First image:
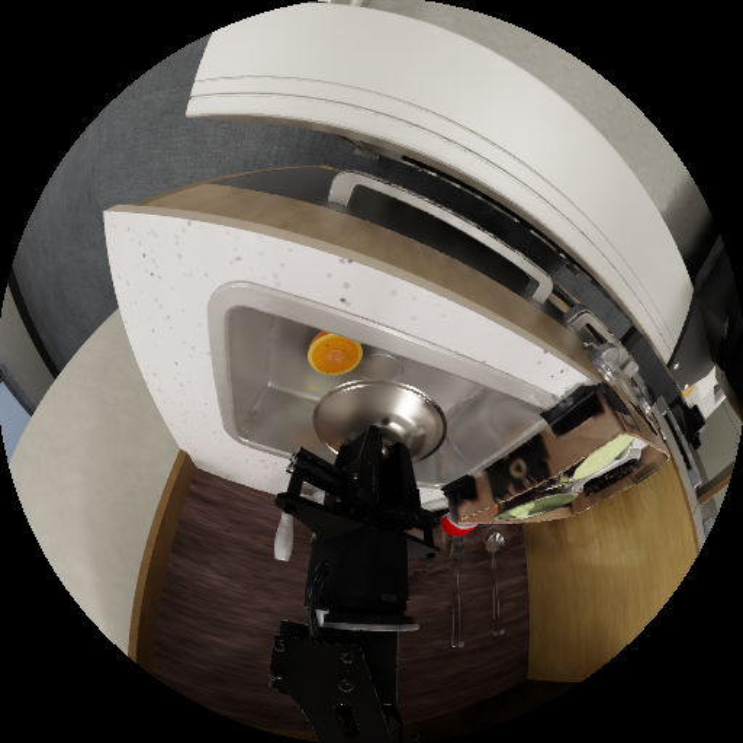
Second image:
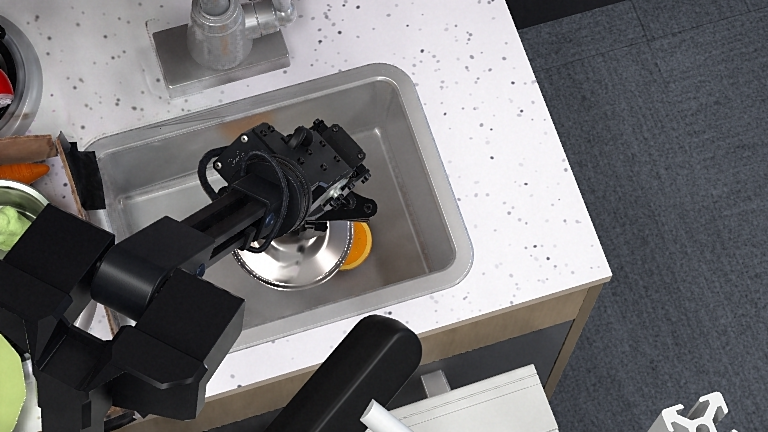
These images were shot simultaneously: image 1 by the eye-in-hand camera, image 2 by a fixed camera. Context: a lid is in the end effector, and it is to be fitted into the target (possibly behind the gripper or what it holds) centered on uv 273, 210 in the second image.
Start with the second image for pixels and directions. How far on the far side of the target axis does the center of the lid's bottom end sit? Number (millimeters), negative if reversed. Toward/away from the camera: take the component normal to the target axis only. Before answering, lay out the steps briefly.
The second image: leading end at (289,229), target at (273,210)
The first image: leading end at (379,429), target at (377,435)
Let g be the gap along the axis, d the offset away from the second image's camera, and s the offset to the right in the second image
s ≈ 10.0 mm
In the second image it looks -13.6 mm out along the axis: 0.37 g + 0.93 d - 0.01 s = -13.6
In the first image it looks -4.1 mm out along the axis: 0.86 g + 0.43 d - 0.28 s = -4.1
Solving: g = 7.2 mm, d = -17.4 mm
Final answer: -17.4
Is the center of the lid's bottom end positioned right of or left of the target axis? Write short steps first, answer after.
Leading end at (289,229), target at (273,210)
Gap along the axis ≈ 7.0 mm
Pushed straight in, it lands at (289,232)
Its miss has a component of 14.6 px right
Scale that way ≈ 1.46 px/mm
Offset = 14.6 / 1.46 = 10.0 mm
Final answer: right
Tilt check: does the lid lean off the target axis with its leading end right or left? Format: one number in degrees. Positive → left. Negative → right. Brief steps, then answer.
Leading end at (289,229)
10 mm back along its center line: (291,225)
If it were straight, that would be at (289,223)
The difference has a component of 1.7 px right
At about 1.48 px/mm, that's 1.7 / 1.48 = 1.1 mm
Its tail end leans asin(1.1 / 10) = 6° that way, so its leading end points left
Final answer: 6
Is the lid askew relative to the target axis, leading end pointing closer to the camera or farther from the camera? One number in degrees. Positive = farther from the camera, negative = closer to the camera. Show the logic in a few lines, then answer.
Leading end at (289,229)
10 mm back along its center line: (291,225)
If it were straight, that would be at (289,223)
The difference has a component of 1.2 px closer to the camera
At about 1.38 px/mm, that's 1.2 / 1.38 = 0.9 mm
Its tail end leans asin(0.9 / 10) = 5° that way, so its leading end points farther from the camera
Final answer: 5
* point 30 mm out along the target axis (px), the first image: (374,473)
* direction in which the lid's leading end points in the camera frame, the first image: [0.11, -0.60, 0.79]
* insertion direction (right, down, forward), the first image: [0.07, -0.71, 0.70]
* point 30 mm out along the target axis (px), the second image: (272,194)
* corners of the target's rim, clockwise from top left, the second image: (89,156), (392,72), (461,265), (146,358)
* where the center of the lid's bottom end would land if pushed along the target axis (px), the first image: (379,420)
